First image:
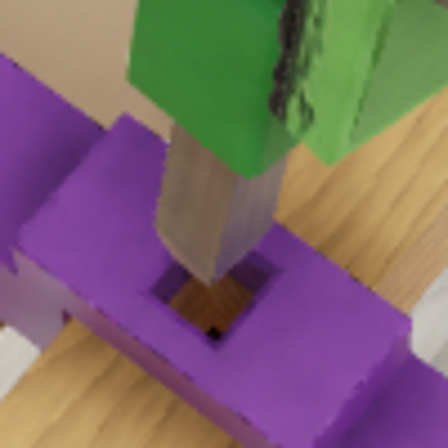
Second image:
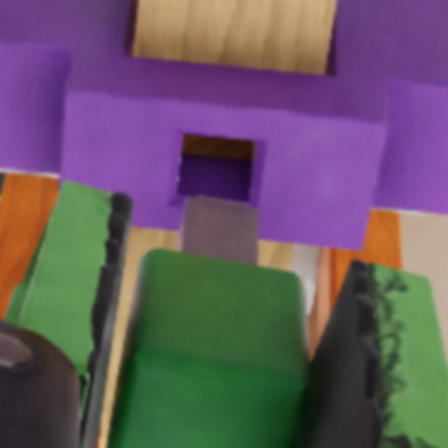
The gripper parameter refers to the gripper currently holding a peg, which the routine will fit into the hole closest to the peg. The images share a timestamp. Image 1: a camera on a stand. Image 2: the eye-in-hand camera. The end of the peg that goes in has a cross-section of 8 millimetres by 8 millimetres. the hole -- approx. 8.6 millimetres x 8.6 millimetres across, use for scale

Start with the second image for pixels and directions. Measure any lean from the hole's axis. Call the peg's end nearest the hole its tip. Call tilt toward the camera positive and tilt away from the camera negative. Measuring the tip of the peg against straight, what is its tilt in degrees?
-13.8°
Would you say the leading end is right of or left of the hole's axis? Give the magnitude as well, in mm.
right, 0.5 mm
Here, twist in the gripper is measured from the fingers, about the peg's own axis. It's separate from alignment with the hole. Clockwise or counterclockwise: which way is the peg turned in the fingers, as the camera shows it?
counterclockwise
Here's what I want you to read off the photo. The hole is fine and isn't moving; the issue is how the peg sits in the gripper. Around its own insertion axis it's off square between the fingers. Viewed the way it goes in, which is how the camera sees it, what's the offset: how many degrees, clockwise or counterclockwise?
5.5 degrees counterclockwise
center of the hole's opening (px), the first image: (208, 280)
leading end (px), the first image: (206, 255)
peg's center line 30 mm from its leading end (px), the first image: (245, 71)
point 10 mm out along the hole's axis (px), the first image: (204, 242)
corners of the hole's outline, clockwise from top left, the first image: (201, 218), (276, 273), (216, 344), (141, 288)
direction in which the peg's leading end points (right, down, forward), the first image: [-0.08, 0.59, 0.81]
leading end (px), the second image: (216, 219)
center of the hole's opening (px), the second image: (216, 173)
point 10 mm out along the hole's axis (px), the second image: (211, 224)
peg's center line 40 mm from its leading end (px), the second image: (206, 384)
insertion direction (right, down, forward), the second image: [0.13, -0.65, 0.75]
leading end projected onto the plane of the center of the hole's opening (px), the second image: (220, 176)
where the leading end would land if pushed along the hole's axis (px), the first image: (209, 287)
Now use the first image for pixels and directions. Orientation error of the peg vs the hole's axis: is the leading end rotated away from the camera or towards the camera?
towards
